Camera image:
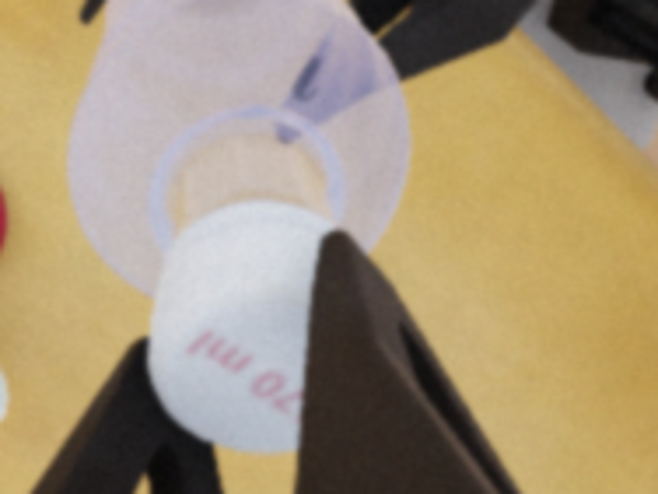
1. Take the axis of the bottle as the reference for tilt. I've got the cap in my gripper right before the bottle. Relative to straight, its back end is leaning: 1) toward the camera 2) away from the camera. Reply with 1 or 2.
2

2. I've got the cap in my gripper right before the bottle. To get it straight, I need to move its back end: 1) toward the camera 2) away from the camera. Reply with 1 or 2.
1

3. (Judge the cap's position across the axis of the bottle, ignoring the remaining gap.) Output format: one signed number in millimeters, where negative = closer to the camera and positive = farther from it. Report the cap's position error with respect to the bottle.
2.4

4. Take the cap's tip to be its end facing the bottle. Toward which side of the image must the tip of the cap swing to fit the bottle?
Left

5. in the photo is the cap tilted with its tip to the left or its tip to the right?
right

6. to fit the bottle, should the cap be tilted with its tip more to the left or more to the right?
left
